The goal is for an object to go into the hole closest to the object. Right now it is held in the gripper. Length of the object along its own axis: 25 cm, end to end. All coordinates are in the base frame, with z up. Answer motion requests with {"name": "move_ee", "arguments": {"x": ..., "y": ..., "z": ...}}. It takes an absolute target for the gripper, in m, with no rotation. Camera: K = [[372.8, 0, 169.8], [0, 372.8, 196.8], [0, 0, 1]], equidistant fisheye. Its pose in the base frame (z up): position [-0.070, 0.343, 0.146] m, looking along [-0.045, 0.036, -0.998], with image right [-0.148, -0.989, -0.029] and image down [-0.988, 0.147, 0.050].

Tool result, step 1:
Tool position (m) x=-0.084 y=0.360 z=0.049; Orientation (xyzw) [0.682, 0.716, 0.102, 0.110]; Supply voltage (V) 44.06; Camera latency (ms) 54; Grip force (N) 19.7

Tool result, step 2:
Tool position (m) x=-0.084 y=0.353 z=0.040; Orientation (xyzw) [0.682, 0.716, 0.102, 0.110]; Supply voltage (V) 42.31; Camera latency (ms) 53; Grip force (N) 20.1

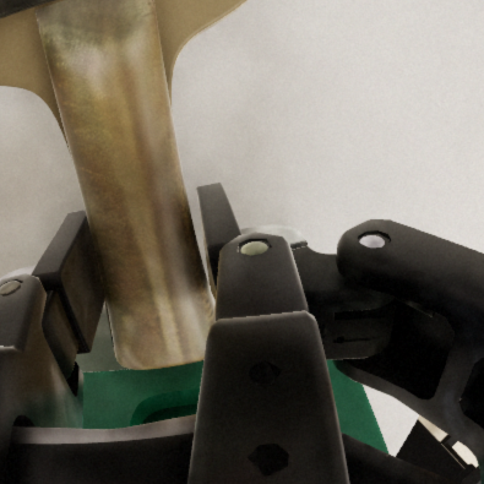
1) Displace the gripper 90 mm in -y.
{"name": "move_ee", "arguments": {"x": -0.084, "y": 0.263, "z": 0.040}}

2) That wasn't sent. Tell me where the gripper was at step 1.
x=-0.084 y=0.360 z=0.049
